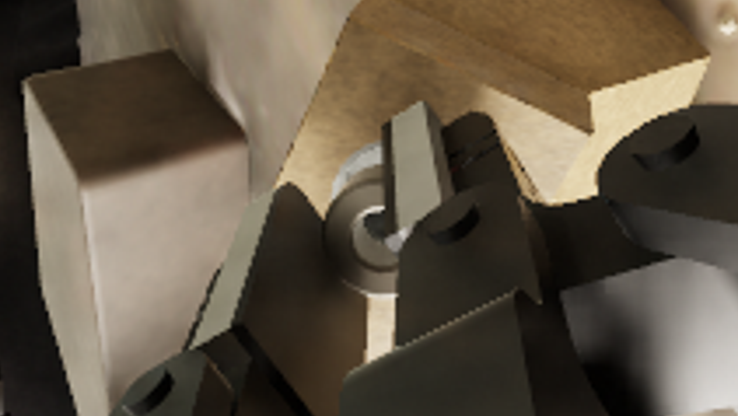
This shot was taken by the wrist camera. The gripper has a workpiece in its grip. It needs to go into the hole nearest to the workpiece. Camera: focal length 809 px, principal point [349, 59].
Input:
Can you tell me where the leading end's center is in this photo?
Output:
[389, 217]
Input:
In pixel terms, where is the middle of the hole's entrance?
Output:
[405, 208]
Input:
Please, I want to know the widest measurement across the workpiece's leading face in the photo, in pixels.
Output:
115
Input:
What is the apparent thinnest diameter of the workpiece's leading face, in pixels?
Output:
109
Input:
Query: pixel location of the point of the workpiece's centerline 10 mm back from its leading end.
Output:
[381, 238]
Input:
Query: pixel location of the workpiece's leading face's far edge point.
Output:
[372, 269]
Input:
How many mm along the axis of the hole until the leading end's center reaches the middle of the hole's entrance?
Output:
4.9 mm
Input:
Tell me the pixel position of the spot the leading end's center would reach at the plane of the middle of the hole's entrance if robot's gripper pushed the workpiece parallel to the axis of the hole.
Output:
[395, 201]
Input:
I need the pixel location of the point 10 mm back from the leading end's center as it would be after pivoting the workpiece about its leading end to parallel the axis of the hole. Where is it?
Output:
[376, 254]
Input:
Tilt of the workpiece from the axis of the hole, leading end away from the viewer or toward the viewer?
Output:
away
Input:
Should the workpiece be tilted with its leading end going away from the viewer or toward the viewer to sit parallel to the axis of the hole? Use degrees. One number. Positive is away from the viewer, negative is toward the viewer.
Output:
-14
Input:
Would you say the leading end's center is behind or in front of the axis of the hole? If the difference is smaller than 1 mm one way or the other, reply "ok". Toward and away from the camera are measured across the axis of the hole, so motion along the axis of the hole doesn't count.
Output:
ok
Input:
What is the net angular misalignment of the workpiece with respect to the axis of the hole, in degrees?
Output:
14
